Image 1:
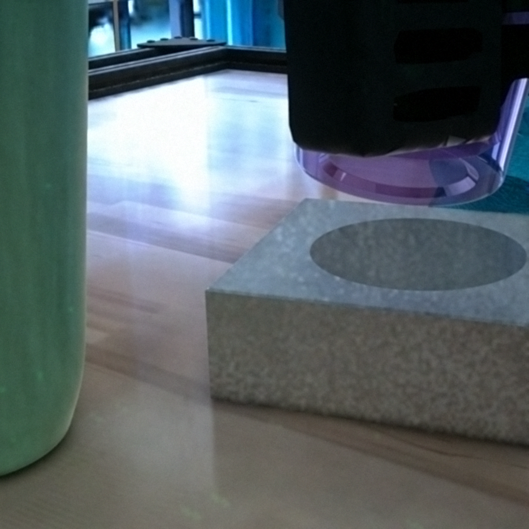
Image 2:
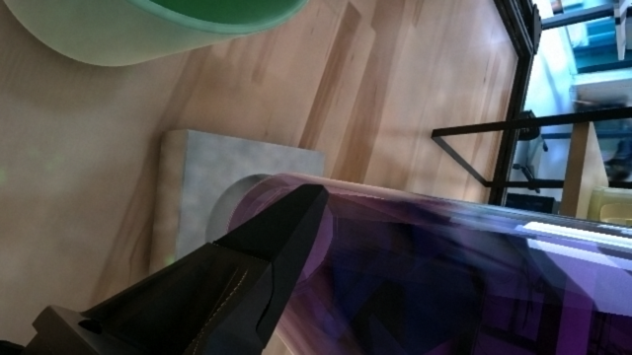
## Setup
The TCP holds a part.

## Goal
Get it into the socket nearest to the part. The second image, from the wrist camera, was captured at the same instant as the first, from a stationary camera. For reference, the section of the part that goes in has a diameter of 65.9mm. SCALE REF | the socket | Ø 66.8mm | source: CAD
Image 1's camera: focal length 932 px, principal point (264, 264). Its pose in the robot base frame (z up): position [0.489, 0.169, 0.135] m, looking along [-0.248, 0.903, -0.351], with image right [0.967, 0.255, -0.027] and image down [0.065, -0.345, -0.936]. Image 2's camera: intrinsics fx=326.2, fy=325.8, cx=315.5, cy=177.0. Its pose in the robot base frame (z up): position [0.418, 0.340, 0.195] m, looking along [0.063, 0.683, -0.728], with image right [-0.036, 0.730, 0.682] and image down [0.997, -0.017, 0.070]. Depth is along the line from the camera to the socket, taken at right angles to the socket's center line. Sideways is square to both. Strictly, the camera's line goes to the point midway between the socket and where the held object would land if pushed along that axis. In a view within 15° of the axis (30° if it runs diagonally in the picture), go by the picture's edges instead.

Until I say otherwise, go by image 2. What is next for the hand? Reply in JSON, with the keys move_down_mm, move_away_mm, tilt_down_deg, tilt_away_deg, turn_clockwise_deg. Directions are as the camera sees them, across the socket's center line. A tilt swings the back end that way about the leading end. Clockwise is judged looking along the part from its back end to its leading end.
{"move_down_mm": 3.1, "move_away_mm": 7.6, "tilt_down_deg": -8, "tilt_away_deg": 2, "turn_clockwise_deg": 0}
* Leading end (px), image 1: (397, 167)
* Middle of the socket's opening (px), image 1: (416, 250)
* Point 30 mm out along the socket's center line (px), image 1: (419, 157)
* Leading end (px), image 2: (280, 231)
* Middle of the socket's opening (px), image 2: (259, 230)
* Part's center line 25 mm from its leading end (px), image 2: (310, 248)
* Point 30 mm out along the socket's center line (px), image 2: (292, 241)
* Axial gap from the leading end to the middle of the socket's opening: 28.1 mm
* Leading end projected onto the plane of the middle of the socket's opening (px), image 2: (251, 222)
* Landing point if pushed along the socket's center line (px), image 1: (395, 255)

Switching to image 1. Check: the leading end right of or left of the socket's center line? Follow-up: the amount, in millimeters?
6.3 mm left
